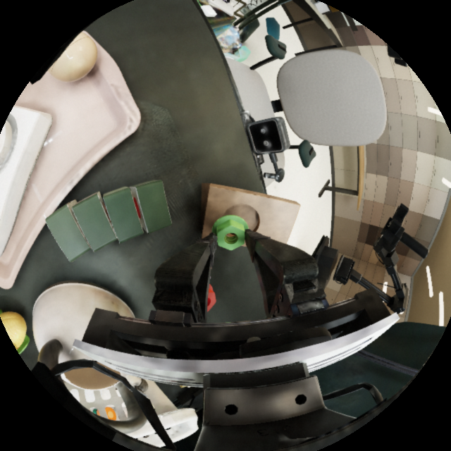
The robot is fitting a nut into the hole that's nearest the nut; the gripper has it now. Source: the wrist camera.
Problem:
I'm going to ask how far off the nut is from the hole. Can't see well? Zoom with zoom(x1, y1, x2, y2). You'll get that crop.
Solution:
zoom(170, 170, 290, 290)
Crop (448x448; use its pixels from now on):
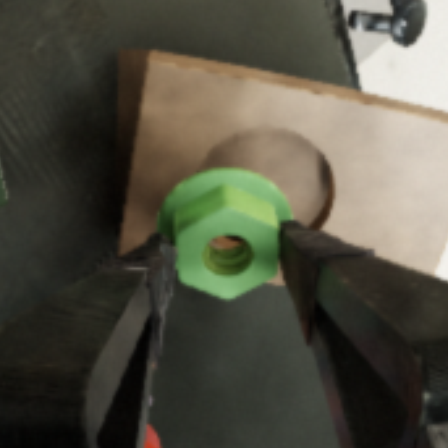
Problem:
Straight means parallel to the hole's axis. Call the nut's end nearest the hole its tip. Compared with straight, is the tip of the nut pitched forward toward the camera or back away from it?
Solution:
The tip is pitched forward toward the camera.
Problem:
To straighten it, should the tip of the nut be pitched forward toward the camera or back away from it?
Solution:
The tip should be pitched back away from the camera.
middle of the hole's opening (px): [264, 195]
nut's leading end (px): [224, 226]
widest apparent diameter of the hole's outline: 143 px
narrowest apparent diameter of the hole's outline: 129 px
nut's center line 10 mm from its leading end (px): [227, 248]
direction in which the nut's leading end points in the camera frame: [-0.04, -0.52, 0.85]
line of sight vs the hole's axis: 25°
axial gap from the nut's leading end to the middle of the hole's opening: 16.0 mm
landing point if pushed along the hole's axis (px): [222, 199]
